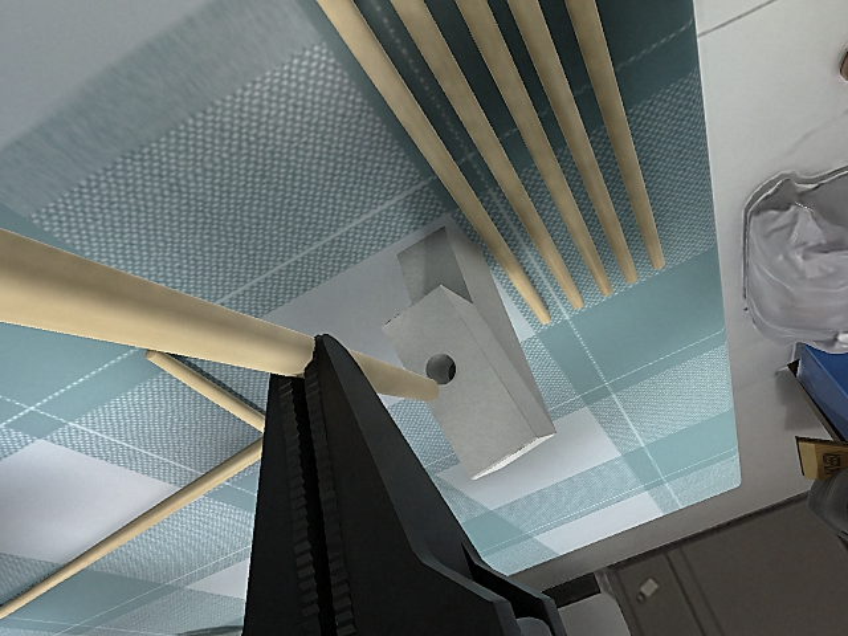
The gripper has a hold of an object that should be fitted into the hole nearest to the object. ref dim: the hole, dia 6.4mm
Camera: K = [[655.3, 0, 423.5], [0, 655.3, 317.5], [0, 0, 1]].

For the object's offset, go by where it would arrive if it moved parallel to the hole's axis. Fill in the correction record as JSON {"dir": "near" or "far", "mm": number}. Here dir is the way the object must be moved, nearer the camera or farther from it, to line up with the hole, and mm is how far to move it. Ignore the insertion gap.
{"dir": "far", "mm": 3.7}
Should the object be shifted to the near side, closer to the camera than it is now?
No
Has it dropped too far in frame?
Yes
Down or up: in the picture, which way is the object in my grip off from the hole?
down
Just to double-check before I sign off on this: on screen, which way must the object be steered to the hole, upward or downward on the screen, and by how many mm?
Upward, 4.3 mm
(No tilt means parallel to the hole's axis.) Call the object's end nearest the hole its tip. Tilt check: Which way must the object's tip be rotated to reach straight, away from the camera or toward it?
The tip must be rotated 2° away from the camera.
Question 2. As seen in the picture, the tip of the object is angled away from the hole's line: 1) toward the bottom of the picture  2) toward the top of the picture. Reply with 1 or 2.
1
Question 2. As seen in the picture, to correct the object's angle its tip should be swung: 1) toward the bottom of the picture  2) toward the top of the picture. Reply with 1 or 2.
2
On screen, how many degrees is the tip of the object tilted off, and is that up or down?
3°, down
